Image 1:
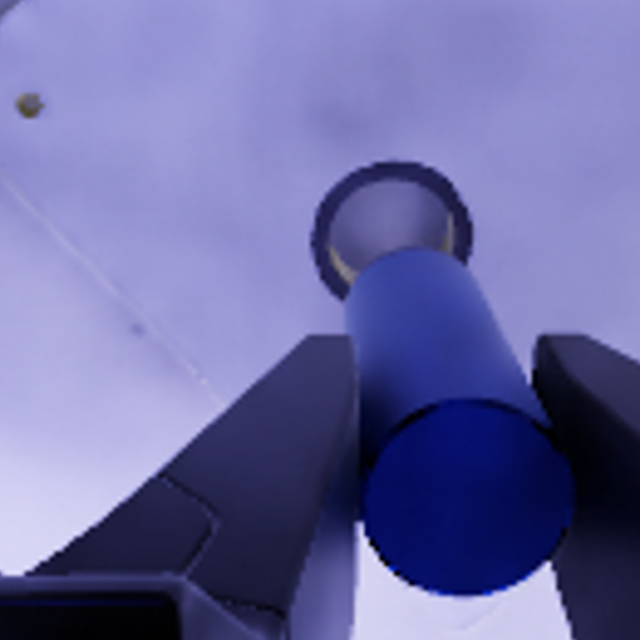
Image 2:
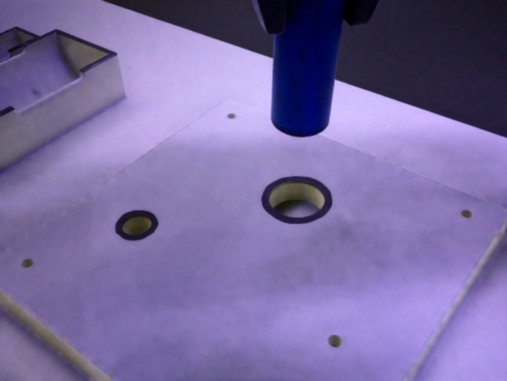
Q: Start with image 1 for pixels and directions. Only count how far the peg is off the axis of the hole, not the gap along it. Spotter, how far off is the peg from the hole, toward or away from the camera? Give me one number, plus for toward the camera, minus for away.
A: +1.6 mm
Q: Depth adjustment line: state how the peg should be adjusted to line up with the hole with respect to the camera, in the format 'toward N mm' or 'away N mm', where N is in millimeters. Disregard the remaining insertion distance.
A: away 1.6 mm
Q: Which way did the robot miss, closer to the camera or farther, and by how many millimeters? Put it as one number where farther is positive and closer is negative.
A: -1.6 mm
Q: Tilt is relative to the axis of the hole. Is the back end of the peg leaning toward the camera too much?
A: Yes
